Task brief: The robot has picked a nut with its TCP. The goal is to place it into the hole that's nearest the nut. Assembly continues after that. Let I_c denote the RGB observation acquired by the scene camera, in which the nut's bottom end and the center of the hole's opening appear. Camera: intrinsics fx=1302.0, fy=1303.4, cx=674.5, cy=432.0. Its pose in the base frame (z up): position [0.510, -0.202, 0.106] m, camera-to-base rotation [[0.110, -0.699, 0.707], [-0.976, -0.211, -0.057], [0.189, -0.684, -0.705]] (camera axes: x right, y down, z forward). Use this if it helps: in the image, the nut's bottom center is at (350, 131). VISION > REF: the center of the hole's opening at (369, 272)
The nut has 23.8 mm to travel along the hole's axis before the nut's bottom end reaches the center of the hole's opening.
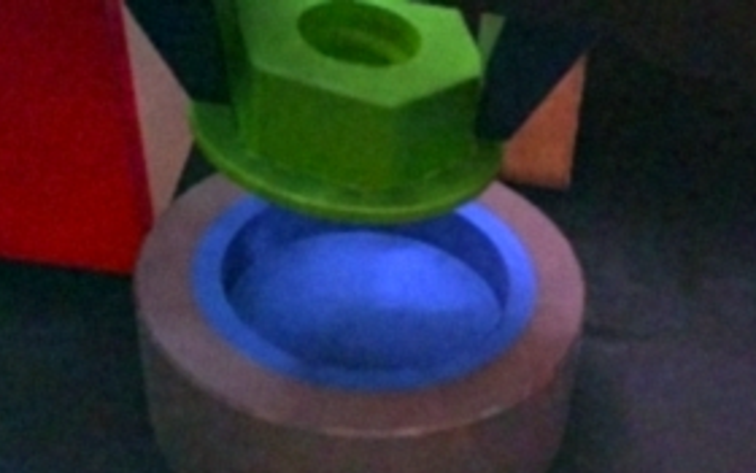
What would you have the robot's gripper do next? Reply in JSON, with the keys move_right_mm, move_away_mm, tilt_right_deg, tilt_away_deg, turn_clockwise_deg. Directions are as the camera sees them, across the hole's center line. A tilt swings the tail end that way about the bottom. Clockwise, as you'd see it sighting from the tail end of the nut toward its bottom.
{"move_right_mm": 2.5, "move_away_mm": 3.9, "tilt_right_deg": -4, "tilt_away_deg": 0, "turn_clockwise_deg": 0}
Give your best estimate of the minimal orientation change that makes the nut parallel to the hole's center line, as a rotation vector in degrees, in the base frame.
[-4, -1, 0]
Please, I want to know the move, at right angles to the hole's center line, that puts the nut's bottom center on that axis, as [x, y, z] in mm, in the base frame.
[4.4, -1.5, 0.0]
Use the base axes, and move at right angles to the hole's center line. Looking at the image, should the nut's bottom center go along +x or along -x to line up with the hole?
+x
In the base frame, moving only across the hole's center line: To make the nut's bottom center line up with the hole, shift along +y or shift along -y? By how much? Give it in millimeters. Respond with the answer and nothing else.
-y, 1.5 mm
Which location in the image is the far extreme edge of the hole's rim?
(370, 187)
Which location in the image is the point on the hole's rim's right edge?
(509, 279)
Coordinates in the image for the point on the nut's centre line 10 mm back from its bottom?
(358, 52)
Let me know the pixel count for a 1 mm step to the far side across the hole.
5.1
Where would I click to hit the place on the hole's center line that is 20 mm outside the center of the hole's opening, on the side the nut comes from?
(373, 141)
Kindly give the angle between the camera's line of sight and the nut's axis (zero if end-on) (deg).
56°
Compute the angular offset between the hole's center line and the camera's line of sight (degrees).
50°
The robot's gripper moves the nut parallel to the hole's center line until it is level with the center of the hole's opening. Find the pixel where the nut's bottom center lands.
(348, 291)
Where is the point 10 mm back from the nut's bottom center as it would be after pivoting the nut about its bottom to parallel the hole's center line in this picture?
(352, 52)
